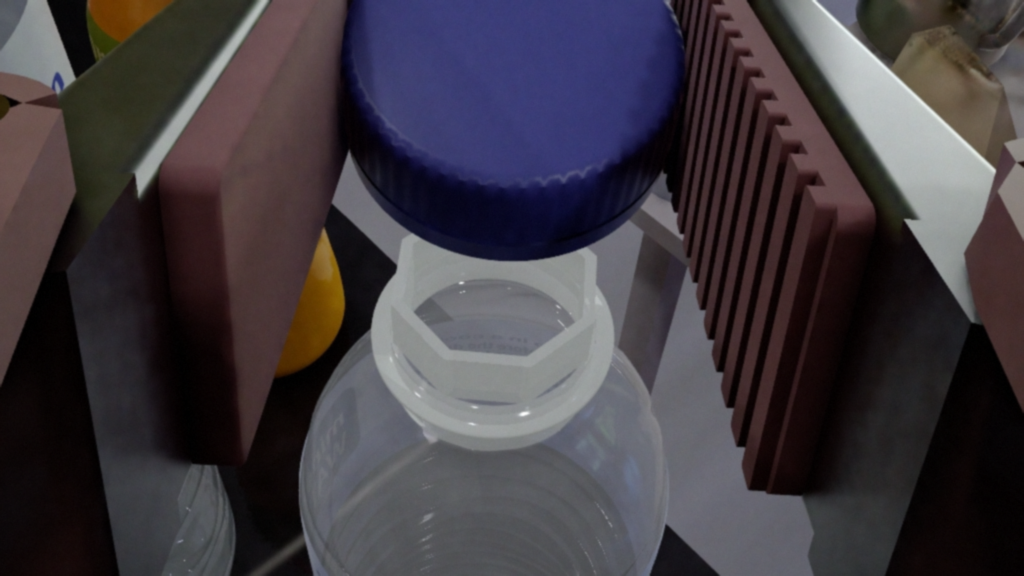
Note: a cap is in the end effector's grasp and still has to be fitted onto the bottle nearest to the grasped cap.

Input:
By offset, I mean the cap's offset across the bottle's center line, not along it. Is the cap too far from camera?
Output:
No
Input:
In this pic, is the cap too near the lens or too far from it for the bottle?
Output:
Too near
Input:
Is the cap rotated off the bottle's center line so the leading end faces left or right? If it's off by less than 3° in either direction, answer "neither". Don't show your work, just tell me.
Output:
neither
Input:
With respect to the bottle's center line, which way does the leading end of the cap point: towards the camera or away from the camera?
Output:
away
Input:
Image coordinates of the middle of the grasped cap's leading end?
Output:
[508, 120]
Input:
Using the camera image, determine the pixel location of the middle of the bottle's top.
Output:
[496, 279]
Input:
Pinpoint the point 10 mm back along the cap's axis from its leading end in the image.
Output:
[513, 53]
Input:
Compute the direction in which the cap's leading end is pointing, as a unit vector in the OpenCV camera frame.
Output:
[-0.05, 0.46, 0.89]
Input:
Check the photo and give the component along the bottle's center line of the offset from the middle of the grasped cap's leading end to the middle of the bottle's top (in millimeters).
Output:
29.7
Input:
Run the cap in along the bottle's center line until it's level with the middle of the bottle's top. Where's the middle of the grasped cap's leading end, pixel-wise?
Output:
[497, 301]
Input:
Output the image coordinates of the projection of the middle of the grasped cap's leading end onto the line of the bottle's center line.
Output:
[506, 96]
